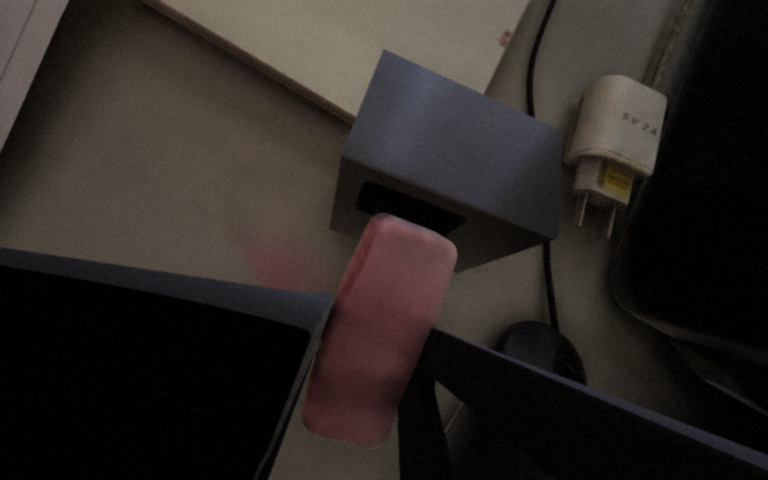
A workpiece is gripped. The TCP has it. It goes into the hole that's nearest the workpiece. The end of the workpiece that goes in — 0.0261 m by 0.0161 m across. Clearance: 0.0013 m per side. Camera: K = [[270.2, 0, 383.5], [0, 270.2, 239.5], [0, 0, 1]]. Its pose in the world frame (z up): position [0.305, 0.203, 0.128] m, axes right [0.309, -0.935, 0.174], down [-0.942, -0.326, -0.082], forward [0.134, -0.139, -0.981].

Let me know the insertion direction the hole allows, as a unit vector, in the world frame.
[0.98, 0.00, -0.22]

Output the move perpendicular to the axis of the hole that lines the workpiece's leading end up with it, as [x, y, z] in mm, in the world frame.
[-1.1, 1.8, -4.9]

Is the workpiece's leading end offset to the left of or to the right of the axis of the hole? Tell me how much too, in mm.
Right, 2.9 mm

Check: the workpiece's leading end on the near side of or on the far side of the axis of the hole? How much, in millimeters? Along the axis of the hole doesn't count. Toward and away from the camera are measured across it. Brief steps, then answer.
Leading end at [415, 224], hole at [406, 213]
Gap along the axis ≈ 4.8 mm
Pushed straight in, it lands at [419, 208]
Its miss has a component of 7.8 px to the near side
Scale that way ≈ 1.72 px/mm
Offset = 7.8 / 1.72 = 4.5 mm
Answer: Near side, 4.5 mm

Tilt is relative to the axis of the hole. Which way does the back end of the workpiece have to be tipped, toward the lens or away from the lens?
Toward the lens

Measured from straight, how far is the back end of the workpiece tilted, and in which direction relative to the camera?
29°, away from the camera

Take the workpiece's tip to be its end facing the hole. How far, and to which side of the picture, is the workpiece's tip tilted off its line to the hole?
6° to the right
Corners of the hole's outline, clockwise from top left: [364, 178], [470, 218], [439, 239], [353, 208]
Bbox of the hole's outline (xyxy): [353, 178, 470, 239]
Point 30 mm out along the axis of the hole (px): [377, 321]
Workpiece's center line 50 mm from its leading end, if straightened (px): [357, 452]
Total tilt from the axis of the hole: 29 degrees
